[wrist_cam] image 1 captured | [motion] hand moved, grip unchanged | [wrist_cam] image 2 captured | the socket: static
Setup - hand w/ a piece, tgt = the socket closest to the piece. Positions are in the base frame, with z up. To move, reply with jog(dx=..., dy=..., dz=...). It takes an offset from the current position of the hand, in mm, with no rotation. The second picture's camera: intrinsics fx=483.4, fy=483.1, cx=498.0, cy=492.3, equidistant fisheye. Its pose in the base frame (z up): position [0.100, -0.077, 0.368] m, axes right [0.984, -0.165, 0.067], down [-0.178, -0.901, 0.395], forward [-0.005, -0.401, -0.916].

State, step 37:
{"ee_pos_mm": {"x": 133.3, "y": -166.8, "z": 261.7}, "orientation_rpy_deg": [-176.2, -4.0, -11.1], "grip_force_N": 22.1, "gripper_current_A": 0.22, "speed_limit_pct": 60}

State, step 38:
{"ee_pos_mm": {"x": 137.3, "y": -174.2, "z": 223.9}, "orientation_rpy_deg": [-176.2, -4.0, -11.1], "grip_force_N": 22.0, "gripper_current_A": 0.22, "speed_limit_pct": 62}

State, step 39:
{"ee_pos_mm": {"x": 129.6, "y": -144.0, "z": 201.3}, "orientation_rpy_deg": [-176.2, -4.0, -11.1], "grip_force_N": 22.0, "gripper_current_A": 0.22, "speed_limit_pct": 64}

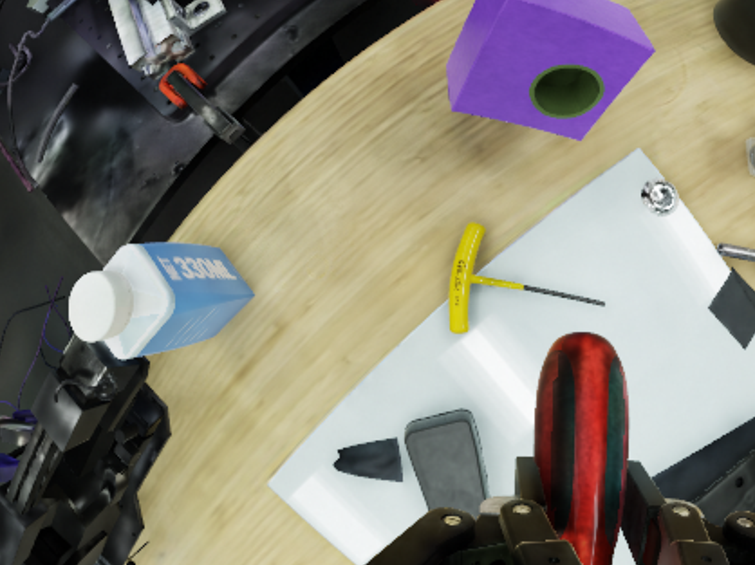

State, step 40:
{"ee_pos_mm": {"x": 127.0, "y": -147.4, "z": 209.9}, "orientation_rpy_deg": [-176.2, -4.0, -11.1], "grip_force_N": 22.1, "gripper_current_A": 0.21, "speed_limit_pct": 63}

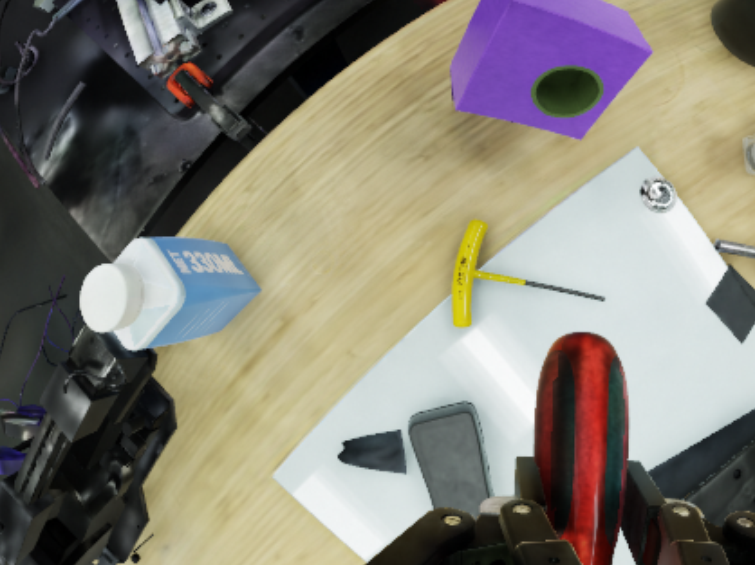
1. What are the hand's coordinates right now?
{"x": 127.0, "y": -147.4, "z": 209.9}
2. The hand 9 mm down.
jog(dx=0.0, dy=0.0, dz=-9.0)
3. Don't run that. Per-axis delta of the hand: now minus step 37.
{"x": -6.3, "y": 19.4, "z": -51.8}
